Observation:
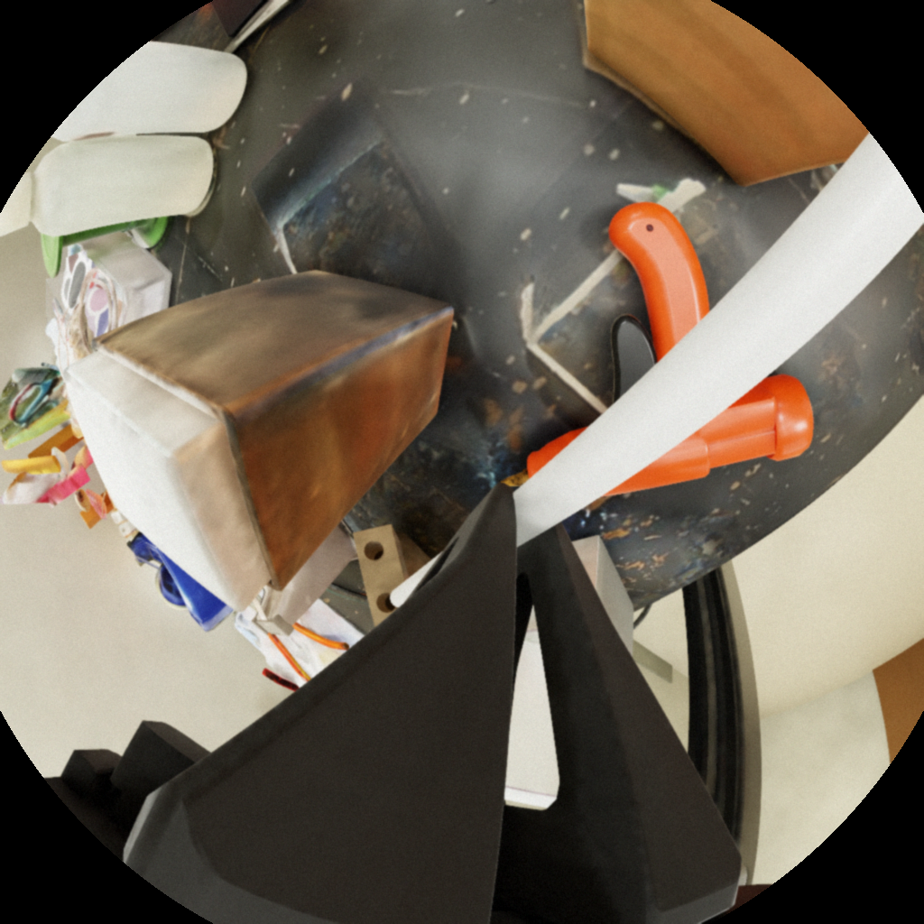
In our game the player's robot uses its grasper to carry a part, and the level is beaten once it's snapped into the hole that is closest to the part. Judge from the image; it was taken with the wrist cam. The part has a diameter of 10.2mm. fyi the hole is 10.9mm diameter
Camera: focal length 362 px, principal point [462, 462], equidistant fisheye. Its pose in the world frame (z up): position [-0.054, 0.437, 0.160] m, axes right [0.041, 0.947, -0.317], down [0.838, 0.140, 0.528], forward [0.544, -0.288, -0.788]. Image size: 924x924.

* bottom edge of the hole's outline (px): [386, 612]

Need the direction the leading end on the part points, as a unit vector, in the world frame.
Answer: [0.82, -0.51, -0.27]
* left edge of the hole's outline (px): [376, 602]

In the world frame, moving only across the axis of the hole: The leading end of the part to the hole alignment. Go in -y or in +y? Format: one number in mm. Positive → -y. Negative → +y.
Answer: 6.6
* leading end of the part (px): [399, 598]
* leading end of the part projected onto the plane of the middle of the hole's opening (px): [401, 598]

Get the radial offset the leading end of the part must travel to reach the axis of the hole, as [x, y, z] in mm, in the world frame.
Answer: [0.8, -6.6, 5.1]

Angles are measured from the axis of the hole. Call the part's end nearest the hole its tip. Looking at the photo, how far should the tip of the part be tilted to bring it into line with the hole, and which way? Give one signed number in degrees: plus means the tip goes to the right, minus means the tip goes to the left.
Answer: 17°

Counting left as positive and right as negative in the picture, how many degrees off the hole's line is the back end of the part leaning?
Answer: -17°

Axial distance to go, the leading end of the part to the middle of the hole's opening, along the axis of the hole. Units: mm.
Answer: Can't tell exactly when looking along the axis: about 3 to 24 mm. A side view would settle it.

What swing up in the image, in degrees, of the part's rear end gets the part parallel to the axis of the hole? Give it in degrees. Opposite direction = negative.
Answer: -8

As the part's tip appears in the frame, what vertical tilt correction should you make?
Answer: Tip tilted up
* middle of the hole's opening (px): [386, 602]
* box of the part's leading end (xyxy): [389, 588, 409, 607]

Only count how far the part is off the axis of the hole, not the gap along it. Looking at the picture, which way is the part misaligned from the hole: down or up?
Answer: Up

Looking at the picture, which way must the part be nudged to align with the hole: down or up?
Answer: Down
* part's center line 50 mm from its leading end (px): [426, 580]
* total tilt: 18 degrees
